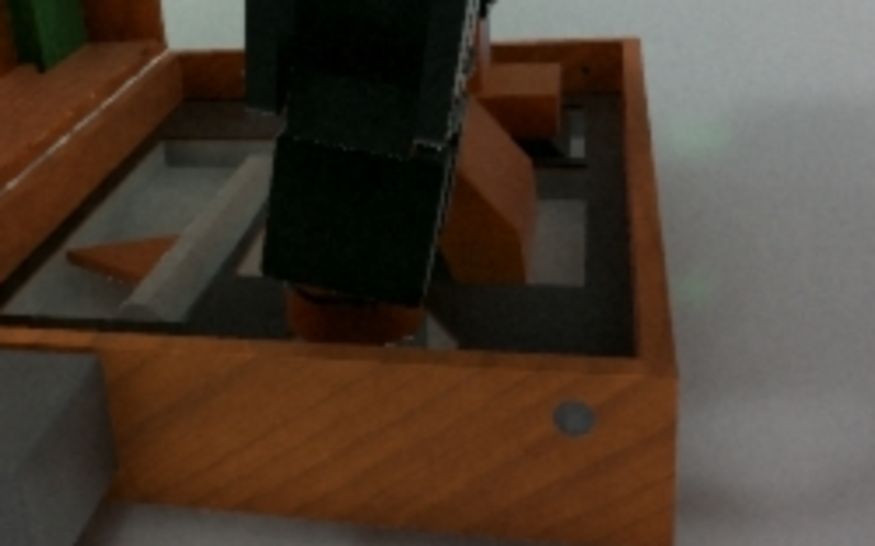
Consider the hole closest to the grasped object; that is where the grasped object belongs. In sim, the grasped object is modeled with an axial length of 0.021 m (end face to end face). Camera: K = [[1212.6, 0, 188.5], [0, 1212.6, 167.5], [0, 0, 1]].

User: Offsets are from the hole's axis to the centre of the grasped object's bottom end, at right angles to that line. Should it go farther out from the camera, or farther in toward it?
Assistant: Farther in toward the camera, 2 mm.
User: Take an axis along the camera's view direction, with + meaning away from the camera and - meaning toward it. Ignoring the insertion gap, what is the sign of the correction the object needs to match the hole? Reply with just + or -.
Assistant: -
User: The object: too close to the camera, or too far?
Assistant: Too far
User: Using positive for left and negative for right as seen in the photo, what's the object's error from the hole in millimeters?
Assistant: +2 mm
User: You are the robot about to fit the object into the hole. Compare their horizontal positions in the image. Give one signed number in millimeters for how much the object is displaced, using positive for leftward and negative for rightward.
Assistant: +2 mm
